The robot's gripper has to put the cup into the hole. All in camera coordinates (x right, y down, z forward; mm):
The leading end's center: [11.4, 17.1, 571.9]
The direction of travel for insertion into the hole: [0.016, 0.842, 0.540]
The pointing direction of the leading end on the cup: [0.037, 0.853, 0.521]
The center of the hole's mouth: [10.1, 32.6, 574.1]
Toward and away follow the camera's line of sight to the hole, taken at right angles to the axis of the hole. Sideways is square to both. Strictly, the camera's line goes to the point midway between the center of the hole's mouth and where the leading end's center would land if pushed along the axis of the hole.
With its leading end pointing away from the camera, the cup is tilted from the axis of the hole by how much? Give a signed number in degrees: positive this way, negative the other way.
-1
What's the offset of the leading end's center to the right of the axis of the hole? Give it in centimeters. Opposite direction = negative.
+0.14
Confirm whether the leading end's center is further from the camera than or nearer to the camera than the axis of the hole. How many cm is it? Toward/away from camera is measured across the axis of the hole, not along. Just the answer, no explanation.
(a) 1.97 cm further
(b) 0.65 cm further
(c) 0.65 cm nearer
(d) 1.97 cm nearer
b
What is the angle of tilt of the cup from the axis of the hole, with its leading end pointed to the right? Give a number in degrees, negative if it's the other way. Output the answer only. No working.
+1
